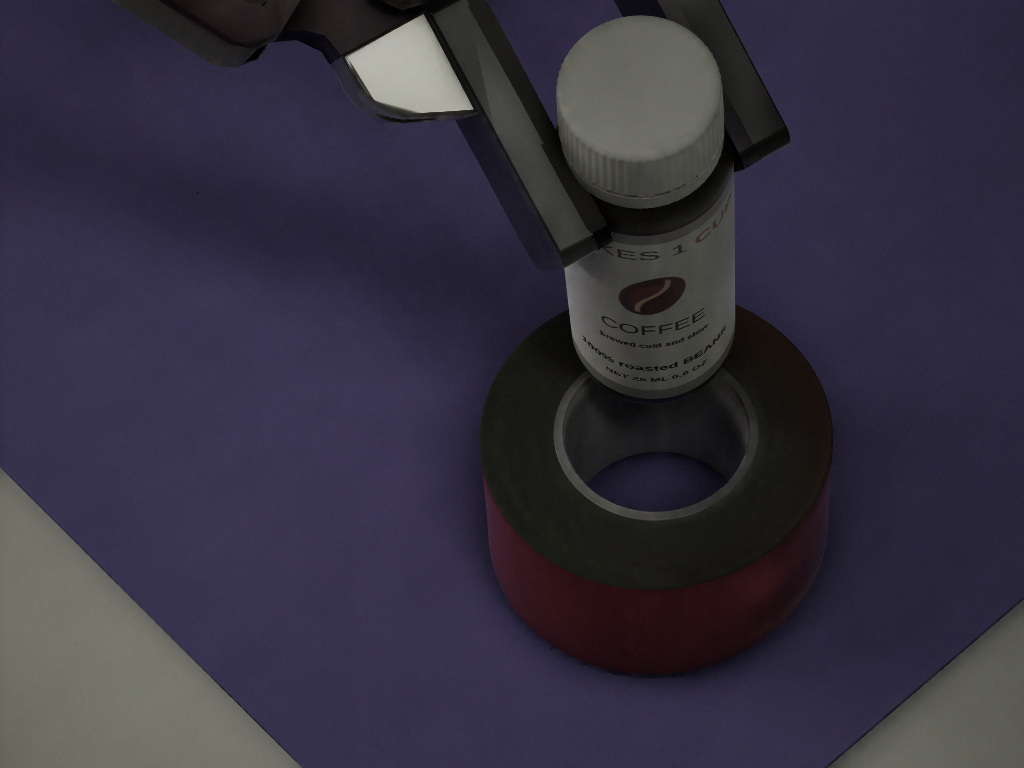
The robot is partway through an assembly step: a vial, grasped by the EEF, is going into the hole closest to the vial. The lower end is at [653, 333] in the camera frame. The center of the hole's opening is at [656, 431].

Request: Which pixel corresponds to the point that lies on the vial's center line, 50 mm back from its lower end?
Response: [644, 183]
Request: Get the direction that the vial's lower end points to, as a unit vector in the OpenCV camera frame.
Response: [0.06, 0.39, 0.92]
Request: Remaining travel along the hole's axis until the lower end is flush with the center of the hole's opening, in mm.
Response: 4 mm
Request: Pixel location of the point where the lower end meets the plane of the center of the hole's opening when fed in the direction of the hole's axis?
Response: [654, 349]
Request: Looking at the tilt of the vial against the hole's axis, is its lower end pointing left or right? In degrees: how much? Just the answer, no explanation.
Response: Right, 1.0 degrees
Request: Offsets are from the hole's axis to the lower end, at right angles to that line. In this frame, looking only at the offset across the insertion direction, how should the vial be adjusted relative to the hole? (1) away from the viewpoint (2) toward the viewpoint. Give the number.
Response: 2
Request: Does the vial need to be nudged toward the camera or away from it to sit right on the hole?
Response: Toward it
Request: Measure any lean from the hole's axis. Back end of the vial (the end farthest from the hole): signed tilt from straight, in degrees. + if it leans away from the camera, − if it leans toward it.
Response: -11.1°
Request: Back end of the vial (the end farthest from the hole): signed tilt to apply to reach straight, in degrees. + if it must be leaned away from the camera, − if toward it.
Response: 11.1°
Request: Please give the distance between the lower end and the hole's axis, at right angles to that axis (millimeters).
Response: 14 mm
